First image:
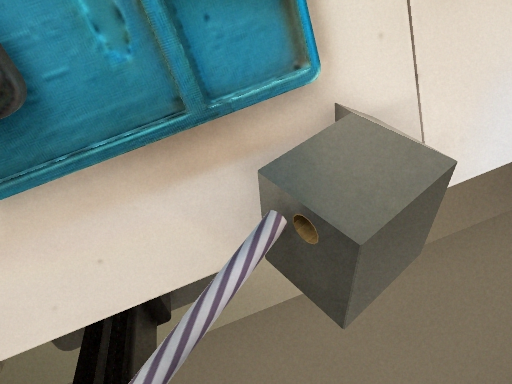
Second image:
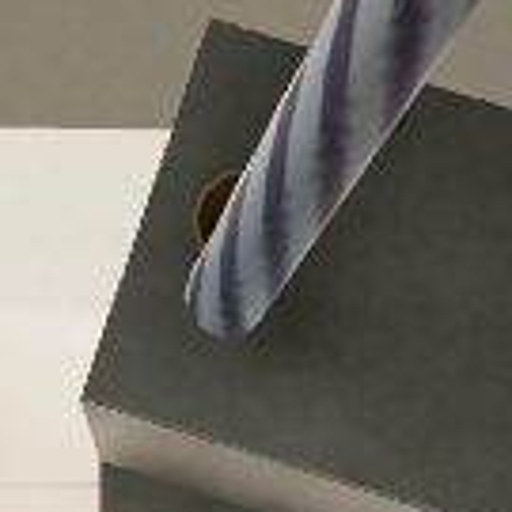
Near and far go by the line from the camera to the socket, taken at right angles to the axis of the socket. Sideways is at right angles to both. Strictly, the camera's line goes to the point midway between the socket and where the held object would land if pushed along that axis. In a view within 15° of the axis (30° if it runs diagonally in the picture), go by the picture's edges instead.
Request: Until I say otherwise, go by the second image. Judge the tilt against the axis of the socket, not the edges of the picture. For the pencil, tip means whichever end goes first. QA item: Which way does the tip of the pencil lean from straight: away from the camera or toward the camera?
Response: The tip leans 12° toward the camera.
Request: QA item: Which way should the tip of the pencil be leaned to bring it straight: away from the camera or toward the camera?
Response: The tip should be leaned 12° away from the camera.
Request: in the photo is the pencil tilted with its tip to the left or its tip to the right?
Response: left
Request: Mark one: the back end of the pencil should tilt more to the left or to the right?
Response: left
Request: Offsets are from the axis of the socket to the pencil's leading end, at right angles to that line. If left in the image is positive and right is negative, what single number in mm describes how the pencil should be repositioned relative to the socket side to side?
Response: -1 mm
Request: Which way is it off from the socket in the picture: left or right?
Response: Left
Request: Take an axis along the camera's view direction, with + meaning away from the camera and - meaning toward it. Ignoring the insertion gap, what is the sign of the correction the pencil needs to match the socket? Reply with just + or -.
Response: +
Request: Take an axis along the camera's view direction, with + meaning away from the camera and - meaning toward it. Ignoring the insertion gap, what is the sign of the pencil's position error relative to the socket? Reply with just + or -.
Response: -
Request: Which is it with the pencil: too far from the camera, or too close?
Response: Too close to the camera, 9 mm.
